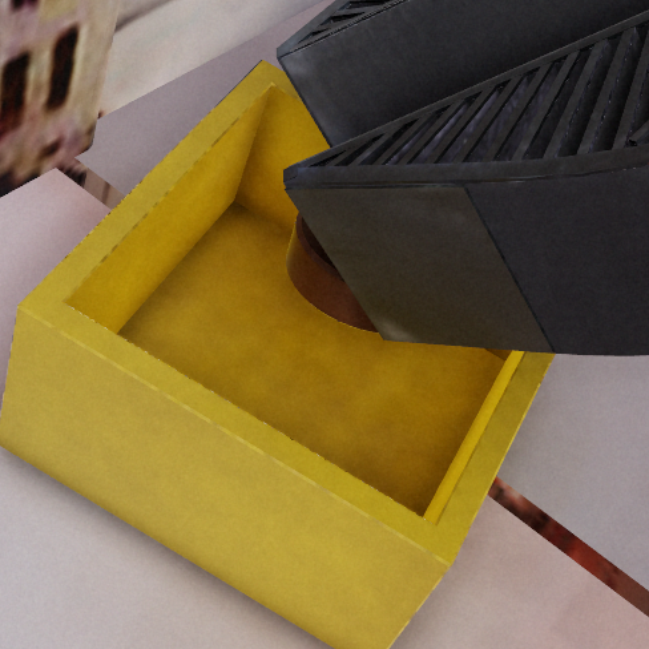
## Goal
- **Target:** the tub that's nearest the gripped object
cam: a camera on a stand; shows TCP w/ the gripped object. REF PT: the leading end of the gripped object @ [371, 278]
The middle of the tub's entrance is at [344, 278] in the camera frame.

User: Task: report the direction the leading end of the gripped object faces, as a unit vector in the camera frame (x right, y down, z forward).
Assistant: [-0.29, 0.78, 0.55]

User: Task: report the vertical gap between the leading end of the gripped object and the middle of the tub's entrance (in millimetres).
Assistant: 4.4

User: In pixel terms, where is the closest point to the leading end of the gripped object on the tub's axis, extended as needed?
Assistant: [353, 258]

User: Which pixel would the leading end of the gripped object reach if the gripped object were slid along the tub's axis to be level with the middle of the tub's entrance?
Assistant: [361, 298]

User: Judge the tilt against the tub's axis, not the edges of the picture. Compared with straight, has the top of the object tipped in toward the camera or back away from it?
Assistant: It has tipped 12 degrees back away from the camera.

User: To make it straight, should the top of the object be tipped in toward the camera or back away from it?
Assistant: It should be tipped 12 degrees in toward the camera.

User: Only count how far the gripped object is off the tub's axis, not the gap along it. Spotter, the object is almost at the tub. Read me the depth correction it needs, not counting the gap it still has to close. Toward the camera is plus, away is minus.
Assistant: -2.0 mm

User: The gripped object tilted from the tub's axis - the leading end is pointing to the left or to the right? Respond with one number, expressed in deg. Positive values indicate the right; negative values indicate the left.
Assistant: +6

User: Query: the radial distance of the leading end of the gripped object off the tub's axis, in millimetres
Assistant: 3.8

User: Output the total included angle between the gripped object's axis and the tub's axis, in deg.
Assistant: 13
